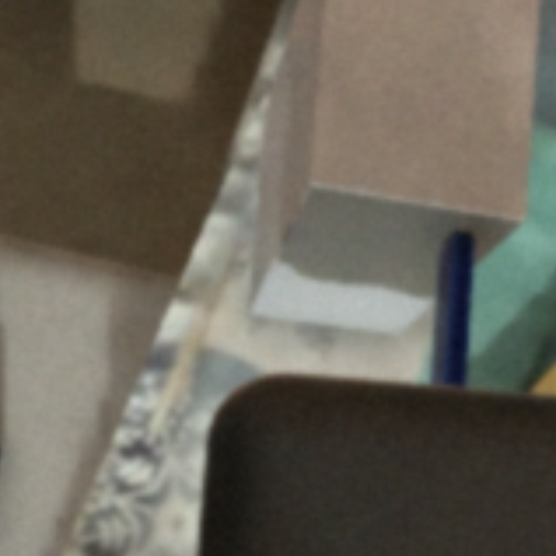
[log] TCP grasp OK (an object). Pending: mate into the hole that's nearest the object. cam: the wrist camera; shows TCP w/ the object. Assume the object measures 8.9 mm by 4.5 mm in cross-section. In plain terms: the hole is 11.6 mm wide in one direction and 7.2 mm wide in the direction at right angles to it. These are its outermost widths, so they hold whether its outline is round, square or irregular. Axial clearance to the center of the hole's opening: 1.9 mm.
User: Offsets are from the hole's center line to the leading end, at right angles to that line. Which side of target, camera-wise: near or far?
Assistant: Near.

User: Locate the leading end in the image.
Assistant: [457, 243]

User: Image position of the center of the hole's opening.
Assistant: [463, 241]

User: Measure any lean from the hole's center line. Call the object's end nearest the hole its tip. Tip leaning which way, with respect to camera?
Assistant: Away from the camera.

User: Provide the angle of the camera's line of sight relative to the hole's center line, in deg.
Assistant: 72°

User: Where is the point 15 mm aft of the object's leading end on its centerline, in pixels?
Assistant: [452, 314]

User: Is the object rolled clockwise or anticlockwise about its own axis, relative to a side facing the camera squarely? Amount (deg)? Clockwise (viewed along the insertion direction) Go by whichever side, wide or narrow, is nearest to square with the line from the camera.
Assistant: Can't tell exactly from this view: somewhere between 52° clockwise and 16° clockwise. I'd look again from closer, or from another side.

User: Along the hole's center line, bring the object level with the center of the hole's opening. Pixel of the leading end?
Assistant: [457, 234]

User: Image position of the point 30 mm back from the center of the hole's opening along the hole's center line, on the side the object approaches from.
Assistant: [454, 389]

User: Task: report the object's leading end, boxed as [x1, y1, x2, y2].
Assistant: [438, 231, 476, 255]

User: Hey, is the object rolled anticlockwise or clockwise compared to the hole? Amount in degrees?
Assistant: Hard to tell from this view: probably between 26° clockwise and 10° anticlockwise. A closer look or another angle would help.

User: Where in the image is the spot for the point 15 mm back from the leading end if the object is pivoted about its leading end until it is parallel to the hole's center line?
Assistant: [452, 318]

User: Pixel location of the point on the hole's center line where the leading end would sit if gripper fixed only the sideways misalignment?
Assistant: [463, 250]
